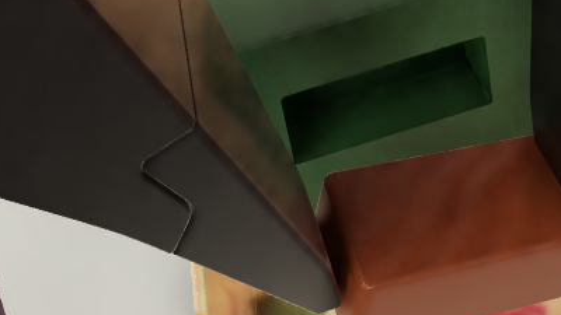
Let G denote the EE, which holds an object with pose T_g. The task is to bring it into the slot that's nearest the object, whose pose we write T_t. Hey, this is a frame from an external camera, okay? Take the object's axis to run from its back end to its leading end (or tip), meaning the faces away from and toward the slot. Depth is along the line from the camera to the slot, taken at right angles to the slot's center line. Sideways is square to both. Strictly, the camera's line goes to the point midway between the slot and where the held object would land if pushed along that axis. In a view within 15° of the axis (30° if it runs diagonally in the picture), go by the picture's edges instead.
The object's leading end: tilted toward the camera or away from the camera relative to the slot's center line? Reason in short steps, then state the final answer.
Leading end at [423, 175]
20 mm back along its center line: [474, 289]
If it were straight, that would be at [472, 283]
The difference has a component of 6.7 px away from the camera
At about 3.61 px/mm, that's 6.7 / 3.61 = 1.9 mm
Its back end leans asin(1.9 / 20) = 5° that way, so its leading end points toward the camera
So: toward

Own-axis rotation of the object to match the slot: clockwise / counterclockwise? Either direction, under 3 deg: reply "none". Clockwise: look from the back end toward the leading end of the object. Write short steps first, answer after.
Across its leading end, its midline runs from [309, 197] to [527, 155]
Matched to the slot, that would run from [311, 212] to [531, 140]
So it's rolled about 12° clockwise
So: counterclockwise

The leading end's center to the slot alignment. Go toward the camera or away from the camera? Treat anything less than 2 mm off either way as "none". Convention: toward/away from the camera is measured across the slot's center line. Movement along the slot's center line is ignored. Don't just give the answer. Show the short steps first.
Leading end at [423, 175], slot at [389, 101]
Gap along the axis ≈ 17.6 mm
Pushed straight in, it lands at [388, 100]
Its miss has a component of 1.3 px toward the camera
Scale that way ≈ 4.17 px/mm
Offset = 1.3 / 4.17 = 0.3 mm
So: none

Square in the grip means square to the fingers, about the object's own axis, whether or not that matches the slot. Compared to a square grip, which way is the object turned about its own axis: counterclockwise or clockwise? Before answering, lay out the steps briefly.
Across its leading end, its midline runs from [309, 197] to [527, 155]
Square in the fingers, that would run from [312, 212] to [531, 139]
So it's rolled about 13° clockwise
So: clockwise

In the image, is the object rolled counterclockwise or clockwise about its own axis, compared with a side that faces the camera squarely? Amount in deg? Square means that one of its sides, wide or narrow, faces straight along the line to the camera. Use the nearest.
clockwise, 23 deg
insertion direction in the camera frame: [-0.26, -0.70, 0.66]
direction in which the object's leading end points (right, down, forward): [-0.28, -0.76, 0.59]
